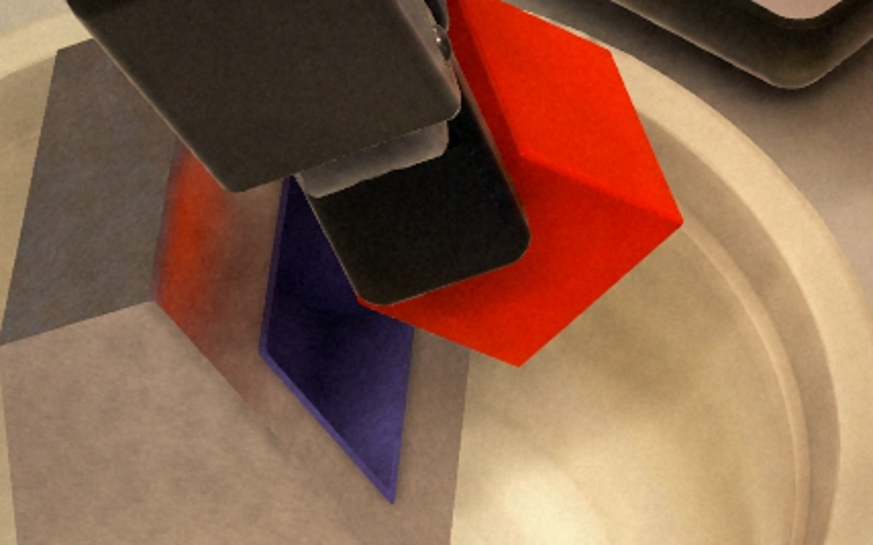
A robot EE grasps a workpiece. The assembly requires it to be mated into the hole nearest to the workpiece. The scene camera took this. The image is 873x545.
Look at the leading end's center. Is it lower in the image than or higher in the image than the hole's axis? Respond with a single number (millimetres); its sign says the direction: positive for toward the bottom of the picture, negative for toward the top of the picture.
-7.3
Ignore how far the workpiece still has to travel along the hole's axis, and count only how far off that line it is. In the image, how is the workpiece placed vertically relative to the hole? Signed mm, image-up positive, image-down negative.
+7.3 mm
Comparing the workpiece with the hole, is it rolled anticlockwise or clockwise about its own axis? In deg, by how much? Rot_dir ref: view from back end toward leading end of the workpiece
anticlockwise, 15 degrees
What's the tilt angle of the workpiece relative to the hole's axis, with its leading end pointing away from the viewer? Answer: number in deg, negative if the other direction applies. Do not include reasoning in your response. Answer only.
+3
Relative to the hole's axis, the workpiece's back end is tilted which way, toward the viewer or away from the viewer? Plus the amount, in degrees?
toward, 3 degrees
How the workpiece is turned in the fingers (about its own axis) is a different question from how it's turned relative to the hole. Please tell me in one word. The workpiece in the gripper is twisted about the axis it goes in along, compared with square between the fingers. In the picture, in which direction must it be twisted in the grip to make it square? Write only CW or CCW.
CW
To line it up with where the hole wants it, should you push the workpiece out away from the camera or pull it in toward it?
Push out
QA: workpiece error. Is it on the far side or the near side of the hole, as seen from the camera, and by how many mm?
Near side, 2.4 mm
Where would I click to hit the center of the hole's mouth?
[340, 327]
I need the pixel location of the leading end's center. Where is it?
[407, 247]
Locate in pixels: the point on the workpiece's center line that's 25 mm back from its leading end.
[546, 124]
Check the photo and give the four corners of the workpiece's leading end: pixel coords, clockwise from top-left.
[293, 125], [453, 195], [521, 369], [358, 304]
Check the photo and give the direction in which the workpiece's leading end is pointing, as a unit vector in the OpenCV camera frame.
[-0.66, 0.59, 0.47]
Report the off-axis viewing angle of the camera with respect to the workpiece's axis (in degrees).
65 degrees
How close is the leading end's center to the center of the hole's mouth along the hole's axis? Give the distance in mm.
13.2 mm
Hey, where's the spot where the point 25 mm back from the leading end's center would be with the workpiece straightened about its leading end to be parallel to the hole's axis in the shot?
[586, 194]
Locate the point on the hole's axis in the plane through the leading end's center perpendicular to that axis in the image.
[431, 301]
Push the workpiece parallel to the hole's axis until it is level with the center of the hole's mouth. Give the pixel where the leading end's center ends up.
[316, 274]
